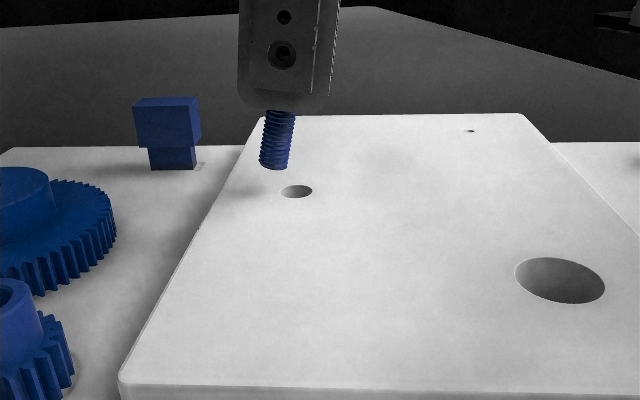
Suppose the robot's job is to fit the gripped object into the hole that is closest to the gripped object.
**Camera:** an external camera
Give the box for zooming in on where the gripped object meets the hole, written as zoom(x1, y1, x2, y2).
zoom(230, 100, 360, 230)
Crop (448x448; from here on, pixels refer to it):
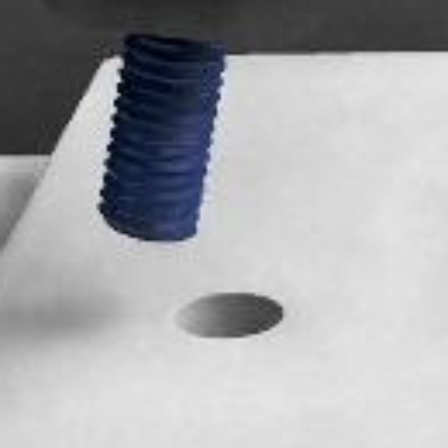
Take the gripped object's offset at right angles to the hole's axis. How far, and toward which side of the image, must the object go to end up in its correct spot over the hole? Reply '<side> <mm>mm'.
right 6.1mm
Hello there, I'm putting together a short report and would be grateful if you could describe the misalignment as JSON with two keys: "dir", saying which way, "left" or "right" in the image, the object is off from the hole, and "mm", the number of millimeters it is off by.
{"dir": "left", "mm": 6.1}
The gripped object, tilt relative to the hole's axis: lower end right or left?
left
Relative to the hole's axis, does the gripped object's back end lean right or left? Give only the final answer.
right
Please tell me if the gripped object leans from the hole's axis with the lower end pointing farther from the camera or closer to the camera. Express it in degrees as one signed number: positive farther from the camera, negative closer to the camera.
3
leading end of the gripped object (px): (147, 221)
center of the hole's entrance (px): (227, 313)
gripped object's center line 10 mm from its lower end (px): (166, 106)
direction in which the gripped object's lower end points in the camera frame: [-0.19, 0.88, 0.44]
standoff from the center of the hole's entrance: 8.2 mm
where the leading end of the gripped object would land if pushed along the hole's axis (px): (153, 313)
